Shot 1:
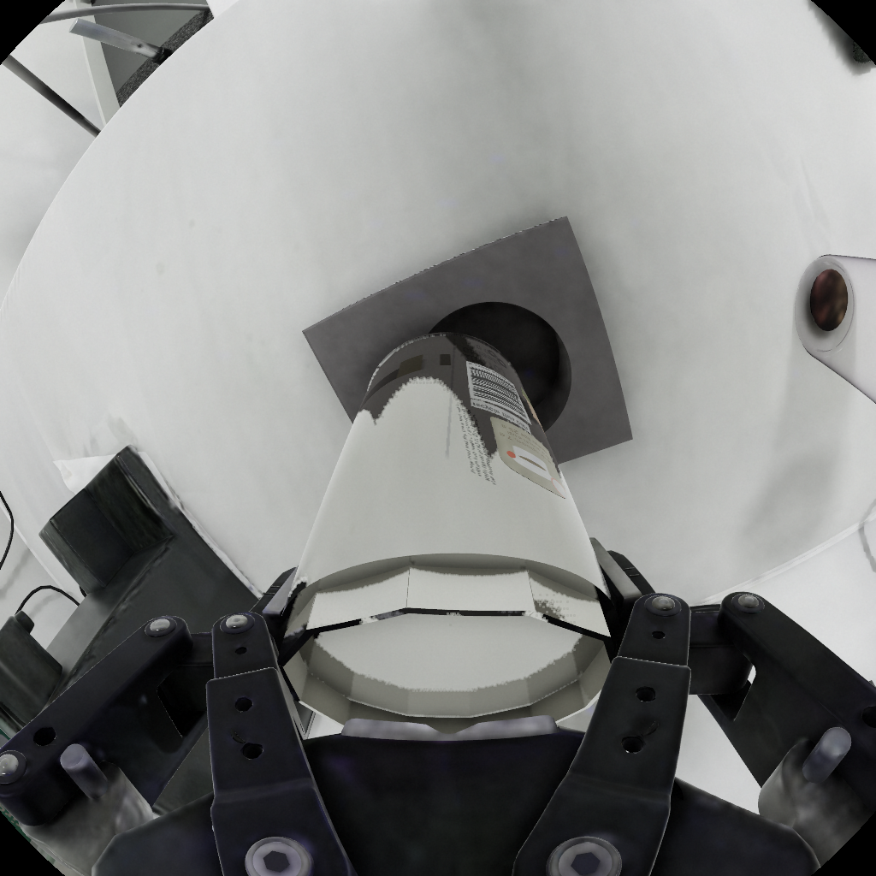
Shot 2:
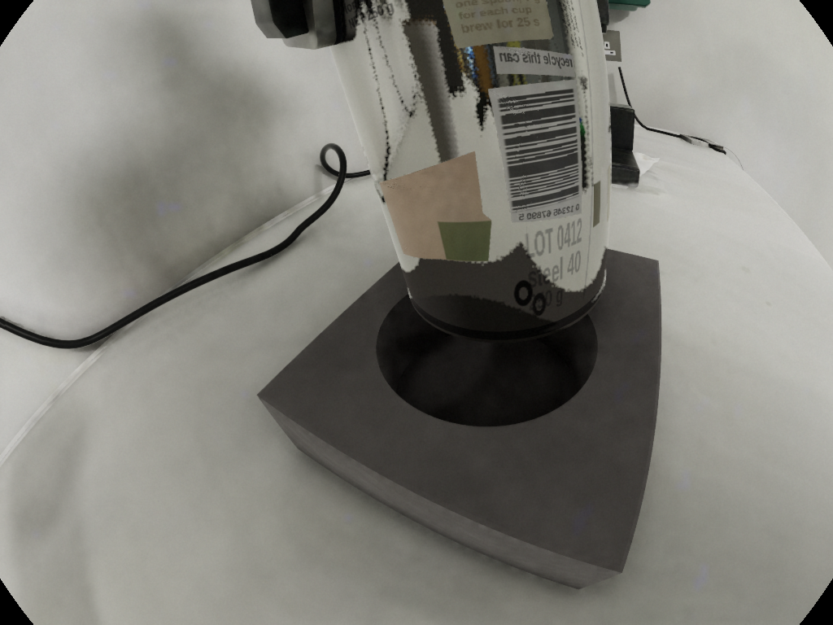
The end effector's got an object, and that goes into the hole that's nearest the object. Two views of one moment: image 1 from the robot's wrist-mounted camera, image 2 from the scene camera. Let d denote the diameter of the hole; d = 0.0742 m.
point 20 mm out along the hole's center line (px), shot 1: (493, 397)
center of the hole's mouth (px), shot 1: (493, 381)
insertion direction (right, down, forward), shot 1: [0.11, -0.47, 0.88]
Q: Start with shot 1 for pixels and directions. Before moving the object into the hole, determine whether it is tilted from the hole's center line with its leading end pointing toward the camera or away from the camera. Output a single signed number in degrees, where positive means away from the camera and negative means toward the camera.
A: -1
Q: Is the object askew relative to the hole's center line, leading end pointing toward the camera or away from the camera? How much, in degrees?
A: 1° toward
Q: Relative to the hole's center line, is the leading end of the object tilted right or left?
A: left
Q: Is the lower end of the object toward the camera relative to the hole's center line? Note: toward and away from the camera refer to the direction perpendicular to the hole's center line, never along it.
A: no
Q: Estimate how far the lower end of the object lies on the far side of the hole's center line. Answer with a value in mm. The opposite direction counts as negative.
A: +13.2
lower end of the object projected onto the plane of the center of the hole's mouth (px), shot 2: (505, 288)
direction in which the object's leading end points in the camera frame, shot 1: [0.01, -0.50, 0.87]
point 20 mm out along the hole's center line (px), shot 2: (485, 279)
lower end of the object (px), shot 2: (505, 268)
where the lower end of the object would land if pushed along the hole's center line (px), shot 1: (447, 402)
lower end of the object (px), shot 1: (445, 410)
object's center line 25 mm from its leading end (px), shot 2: (498, 207)
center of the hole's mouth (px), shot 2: (486, 329)
